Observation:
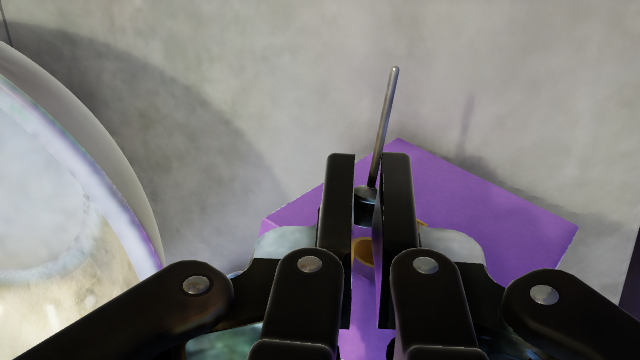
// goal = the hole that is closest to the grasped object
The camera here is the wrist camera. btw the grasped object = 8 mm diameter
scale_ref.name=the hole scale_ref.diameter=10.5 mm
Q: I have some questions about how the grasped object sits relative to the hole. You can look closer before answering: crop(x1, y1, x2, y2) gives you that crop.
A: crop(240, 90, 490, 340)
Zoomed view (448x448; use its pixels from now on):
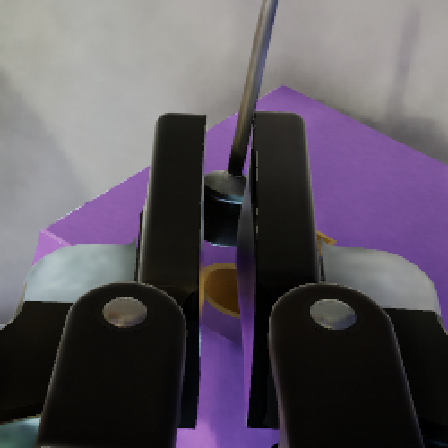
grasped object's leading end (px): (221, 236)
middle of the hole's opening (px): (239, 291)
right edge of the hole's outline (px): (274, 303)
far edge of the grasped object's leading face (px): (225, 226)
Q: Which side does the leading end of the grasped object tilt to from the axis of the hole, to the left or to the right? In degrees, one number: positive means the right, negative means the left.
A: 6
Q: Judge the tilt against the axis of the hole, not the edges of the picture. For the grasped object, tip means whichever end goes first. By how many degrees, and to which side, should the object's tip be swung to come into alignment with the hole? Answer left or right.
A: 6 degrees, left
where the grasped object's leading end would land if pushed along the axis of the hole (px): (201, 296)
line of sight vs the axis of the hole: 55°
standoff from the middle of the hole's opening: 10.4 mm
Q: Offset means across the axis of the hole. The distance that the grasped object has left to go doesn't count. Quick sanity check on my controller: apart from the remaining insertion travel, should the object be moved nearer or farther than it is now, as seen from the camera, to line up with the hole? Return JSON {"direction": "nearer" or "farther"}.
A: {"direction": "farther"}
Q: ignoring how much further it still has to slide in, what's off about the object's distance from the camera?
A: it's too close
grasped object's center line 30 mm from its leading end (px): (265, 21)
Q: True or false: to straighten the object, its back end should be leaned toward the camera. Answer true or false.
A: true
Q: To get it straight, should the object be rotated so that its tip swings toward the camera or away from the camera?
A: Away from the camera
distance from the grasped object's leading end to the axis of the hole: 6.5 mm
